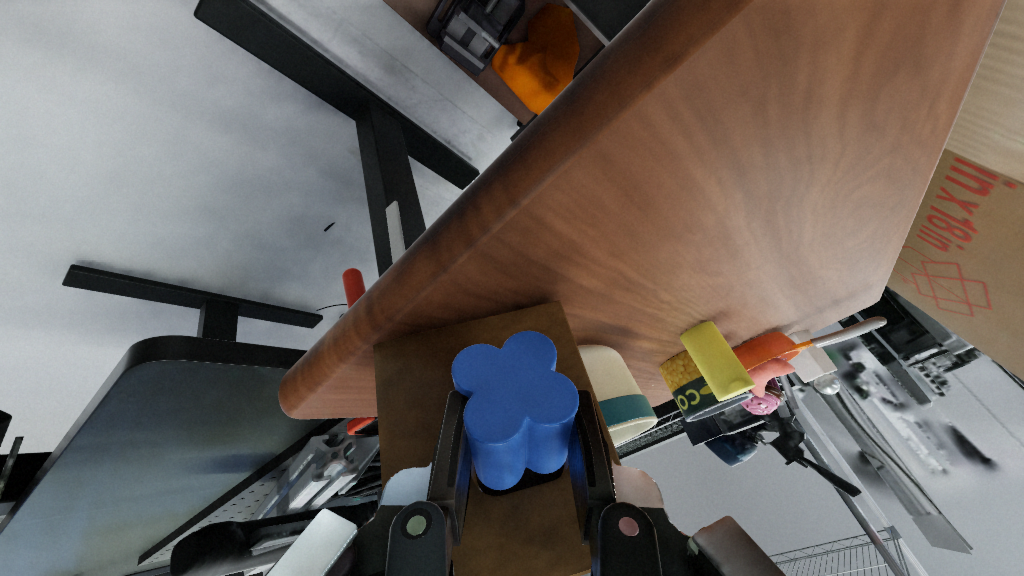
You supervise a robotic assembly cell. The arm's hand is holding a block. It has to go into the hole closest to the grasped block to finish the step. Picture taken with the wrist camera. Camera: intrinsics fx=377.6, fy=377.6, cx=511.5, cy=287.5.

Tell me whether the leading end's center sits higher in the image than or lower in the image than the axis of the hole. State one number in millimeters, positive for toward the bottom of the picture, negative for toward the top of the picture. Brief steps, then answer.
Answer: Leading end at (514, 434), hole at (514, 434)
Gap along the axis ≈ 9.2 mm
Pushed straight in, it lands at (514, 439)
Its miss has a component of 5.0 px toward the bottom of the picture
Scale that way ≈ 2.59 px/mm
Offset = 5.0 / 2.59 = 1.9 mm
Answer: 1.9

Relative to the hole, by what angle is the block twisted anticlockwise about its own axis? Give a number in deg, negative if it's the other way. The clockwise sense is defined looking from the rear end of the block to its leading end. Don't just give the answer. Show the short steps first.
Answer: Across its leading end, its midline runs from (470, 449) to (556, 420)
Matched to the hole, that would run from (469, 446) to (558, 423)
So it's rolled about 4° anticlockwise
Answer: 4

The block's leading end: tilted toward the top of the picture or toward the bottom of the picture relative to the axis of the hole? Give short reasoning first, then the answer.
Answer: Leading end at (514, 434)
30 mm back along its center line: (513, 396)
If it were straight, that would be at (513, 416)
The difference has a component of 20.7 px toward the top of the picture
At about 3.13 px/mm, that's 20.7 / 3.13 = 6.6 mm
Its rear end leans asin(6.6 / 30) = 13° that way, so its leading end points toward the bottom of the picture
Answer: down
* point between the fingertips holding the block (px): (520, 409)
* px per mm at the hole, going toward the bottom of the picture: 2.6
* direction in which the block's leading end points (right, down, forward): [0.02, 0.70, 0.71]
